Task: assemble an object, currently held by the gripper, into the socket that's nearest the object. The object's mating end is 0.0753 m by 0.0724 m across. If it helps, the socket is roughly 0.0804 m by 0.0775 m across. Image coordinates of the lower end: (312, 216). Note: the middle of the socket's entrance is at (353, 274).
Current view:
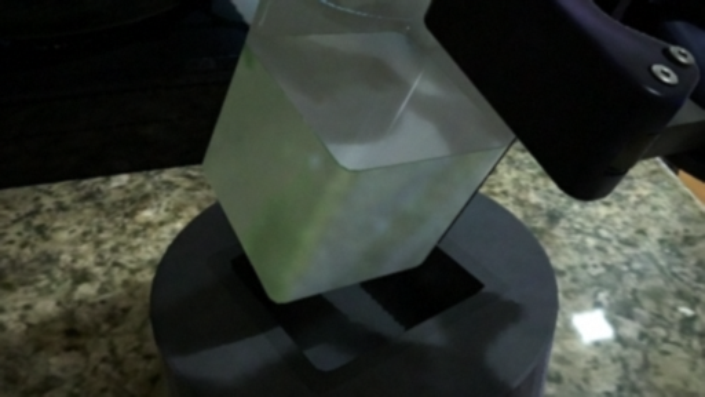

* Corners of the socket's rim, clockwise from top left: (224, 261), (377, 196), (488, 287), (322, 375)
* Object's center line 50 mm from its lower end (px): (356, 132)
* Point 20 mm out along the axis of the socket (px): (352, 236)
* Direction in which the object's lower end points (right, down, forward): [-0.36, 0.64, 0.68]
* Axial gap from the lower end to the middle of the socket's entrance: 22 mm
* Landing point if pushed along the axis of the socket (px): (314, 256)
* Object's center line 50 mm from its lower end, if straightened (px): (306, 110)

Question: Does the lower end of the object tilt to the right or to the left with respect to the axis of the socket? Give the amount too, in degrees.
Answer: Left, 21°

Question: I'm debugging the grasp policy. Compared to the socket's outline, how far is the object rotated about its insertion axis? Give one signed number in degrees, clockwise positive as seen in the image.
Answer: 2°

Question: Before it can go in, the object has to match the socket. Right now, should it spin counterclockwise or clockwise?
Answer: counterclockwise

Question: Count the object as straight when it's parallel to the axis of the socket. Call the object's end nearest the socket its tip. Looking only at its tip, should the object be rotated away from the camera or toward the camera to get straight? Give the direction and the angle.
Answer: Toward the camera, 12°

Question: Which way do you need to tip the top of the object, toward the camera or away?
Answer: away

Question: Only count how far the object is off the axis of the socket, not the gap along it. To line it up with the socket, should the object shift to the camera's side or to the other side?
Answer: the camera's side

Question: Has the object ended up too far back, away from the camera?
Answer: Yes

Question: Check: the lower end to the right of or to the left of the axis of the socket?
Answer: Left

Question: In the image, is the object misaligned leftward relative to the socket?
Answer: Yes
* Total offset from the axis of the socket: 20 mm
